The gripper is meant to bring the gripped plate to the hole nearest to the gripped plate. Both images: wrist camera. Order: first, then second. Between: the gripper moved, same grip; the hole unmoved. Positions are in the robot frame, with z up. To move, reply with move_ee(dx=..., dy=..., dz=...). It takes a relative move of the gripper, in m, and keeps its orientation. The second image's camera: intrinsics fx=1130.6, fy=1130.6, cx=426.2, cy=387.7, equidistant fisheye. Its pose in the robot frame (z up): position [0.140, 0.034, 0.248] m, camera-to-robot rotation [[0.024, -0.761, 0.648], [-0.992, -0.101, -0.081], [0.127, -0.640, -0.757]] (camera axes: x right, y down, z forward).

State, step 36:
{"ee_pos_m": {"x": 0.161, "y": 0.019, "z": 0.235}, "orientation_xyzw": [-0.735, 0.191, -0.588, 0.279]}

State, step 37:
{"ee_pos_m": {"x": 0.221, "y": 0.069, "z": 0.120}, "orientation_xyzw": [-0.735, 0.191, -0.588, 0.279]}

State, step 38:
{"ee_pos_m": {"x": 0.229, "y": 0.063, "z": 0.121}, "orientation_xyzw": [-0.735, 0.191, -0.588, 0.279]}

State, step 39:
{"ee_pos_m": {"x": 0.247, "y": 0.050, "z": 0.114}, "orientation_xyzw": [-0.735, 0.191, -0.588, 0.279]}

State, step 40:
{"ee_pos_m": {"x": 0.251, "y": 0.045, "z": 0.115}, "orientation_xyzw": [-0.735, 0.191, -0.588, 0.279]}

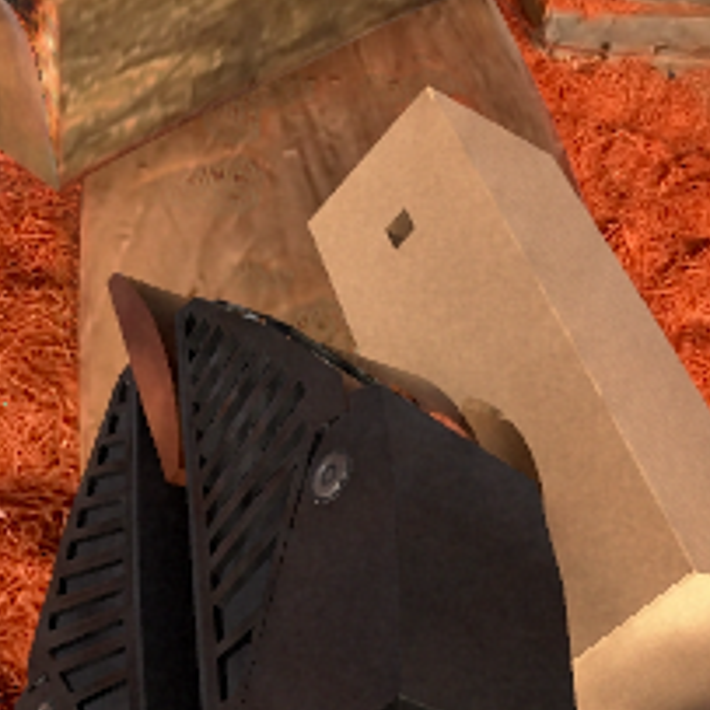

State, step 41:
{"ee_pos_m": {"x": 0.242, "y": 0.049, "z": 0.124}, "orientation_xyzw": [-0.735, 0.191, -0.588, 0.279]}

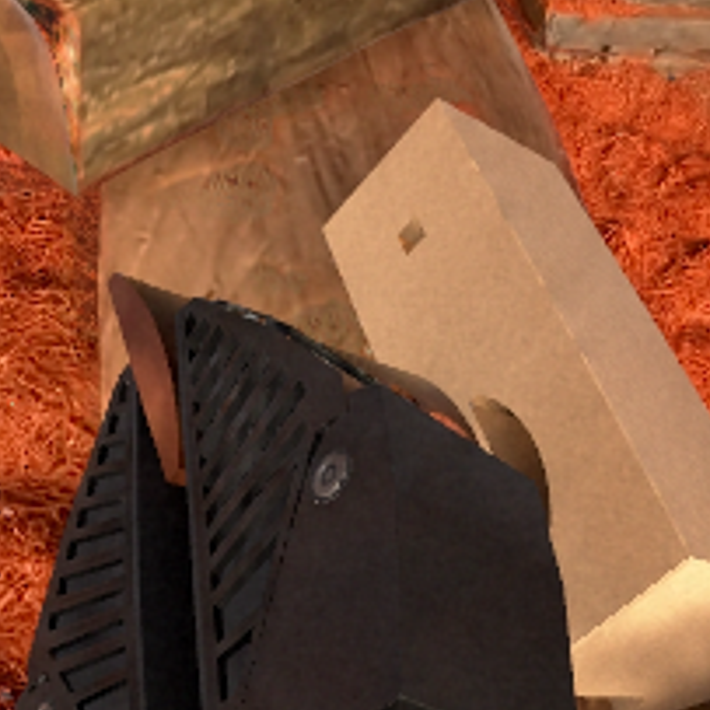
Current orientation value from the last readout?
[-0.735, 0.191, -0.588, 0.279]
